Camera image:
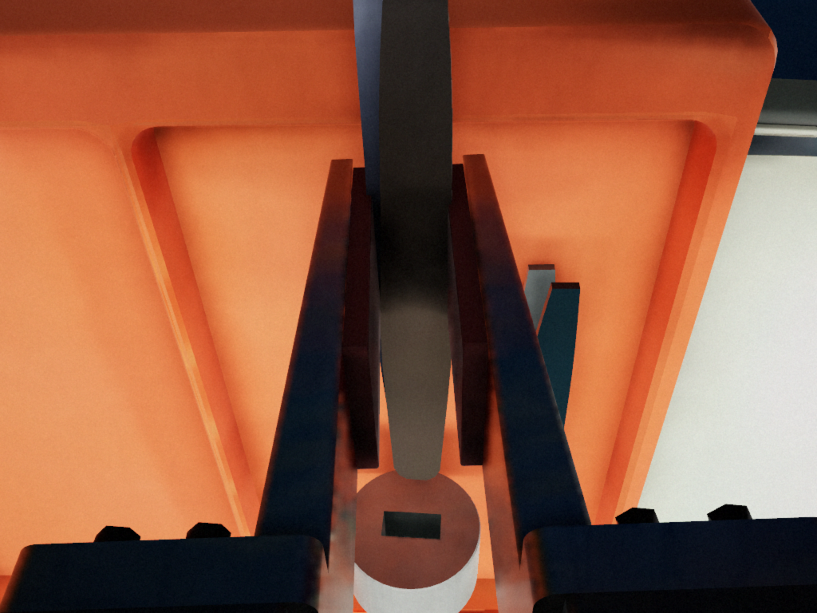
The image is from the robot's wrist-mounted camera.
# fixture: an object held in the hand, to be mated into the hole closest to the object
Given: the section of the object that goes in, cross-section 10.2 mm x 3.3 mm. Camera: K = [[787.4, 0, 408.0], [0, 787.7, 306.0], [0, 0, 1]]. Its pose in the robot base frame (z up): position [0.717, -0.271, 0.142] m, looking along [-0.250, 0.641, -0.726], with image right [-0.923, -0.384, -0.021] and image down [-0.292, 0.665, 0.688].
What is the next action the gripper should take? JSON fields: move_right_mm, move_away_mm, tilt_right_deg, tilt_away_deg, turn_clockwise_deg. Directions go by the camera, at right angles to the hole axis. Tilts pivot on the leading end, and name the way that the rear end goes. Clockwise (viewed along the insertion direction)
{"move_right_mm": -1.7, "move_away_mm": -1.5, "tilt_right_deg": 0, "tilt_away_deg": 2, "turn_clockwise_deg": 0}

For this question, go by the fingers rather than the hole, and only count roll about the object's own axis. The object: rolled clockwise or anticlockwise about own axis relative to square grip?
clockwise

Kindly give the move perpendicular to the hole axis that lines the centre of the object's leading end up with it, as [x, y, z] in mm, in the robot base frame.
[1.5, 0.6, 1.6]

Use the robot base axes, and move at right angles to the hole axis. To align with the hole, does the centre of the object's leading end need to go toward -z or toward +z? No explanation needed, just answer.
+z

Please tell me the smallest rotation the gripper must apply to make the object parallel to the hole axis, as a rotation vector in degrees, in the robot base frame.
[2, 1, 0]

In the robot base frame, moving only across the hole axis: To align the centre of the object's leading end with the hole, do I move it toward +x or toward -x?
+x

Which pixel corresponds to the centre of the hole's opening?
(411, 524)

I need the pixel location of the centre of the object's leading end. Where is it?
(417, 473)

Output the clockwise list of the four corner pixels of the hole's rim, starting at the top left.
(383, 510), (441, 514), (440, 539), (381, 535)

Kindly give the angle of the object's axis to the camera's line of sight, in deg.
32.9°

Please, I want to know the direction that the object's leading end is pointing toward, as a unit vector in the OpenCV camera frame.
[0.03, 0.71, 0.71]
